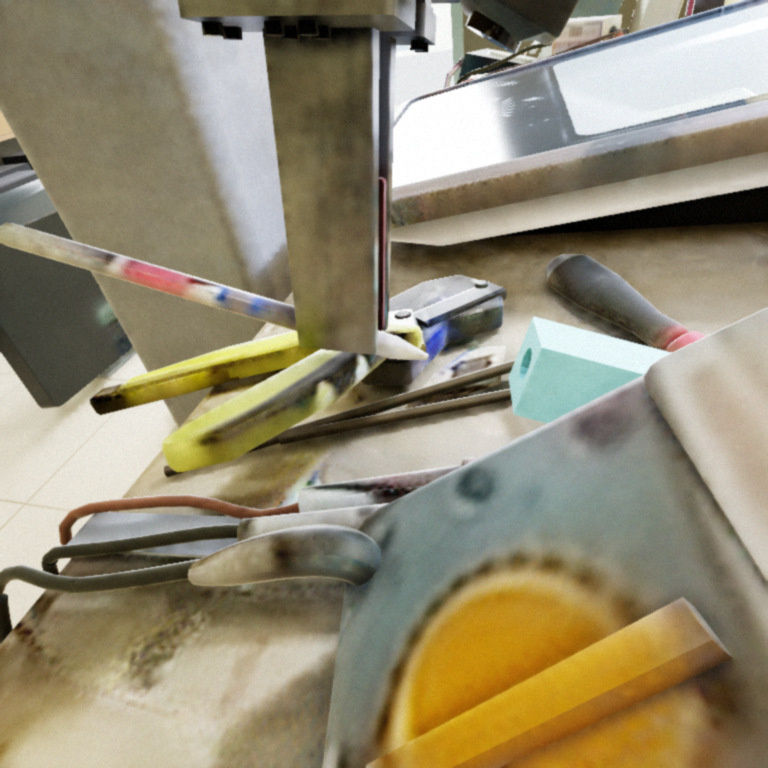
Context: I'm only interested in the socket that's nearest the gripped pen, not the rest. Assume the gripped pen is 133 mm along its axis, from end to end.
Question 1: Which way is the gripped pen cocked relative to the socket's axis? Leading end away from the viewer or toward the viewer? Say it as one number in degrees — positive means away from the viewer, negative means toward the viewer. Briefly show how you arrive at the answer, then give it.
If it were straight, the gripped pen would be seen about 87° from end-on
It's seen about 87° from end-on
Its tail end leans 87 - 87 = 0°
So: 0

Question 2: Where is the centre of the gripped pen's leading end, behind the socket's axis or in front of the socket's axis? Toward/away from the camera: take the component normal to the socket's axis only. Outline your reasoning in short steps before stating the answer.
Leading end at (428, 357), socket at (525, 363)
Gap along the axis ≈ 26.7 mm
Pushed straight in, it lands at (515, 381)
Its miss has a component of 4.4 px away from the viewer
Scale that way ≈ 0.82 px/mm
Offset = 4.4 / 0.82 = 5.4 mm
So: behind

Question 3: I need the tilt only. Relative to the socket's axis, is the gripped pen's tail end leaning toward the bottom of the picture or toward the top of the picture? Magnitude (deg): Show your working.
Leading end at (428, 357)
50 mm back along its center line: (267, 310)
If it were straight, that would be at (266, 314)
The difference has a component of 4.2 px toward the top of the picture
At about 3.35 px/mm, that's 4.2 / 3.35 = 1.3 mm
Its tail end leans asin(1.3 / 50) = 1° that way, so its leading end points toward the bottom of the picture
So: up, 1°
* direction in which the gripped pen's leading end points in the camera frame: [0.96, 0.28, -0.02]
